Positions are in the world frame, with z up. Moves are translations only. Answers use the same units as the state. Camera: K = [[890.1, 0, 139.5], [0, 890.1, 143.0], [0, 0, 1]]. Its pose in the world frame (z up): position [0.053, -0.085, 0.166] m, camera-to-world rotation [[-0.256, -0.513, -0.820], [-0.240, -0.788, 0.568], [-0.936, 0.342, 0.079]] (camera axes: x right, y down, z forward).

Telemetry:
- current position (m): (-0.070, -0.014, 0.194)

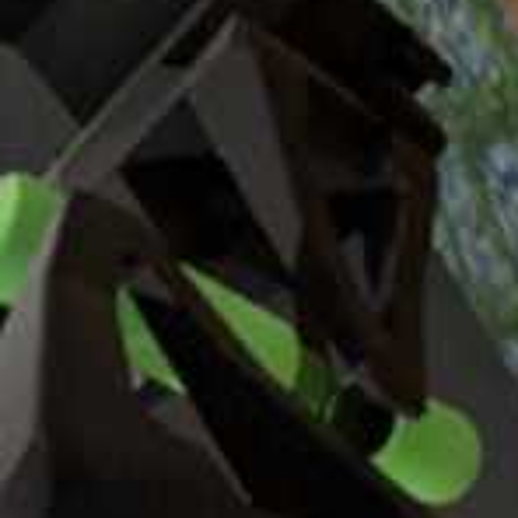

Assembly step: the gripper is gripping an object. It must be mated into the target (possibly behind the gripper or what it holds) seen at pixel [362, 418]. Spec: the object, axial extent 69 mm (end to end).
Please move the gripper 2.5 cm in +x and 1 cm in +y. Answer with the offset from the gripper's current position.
(0.025, 0.010, 0.000)
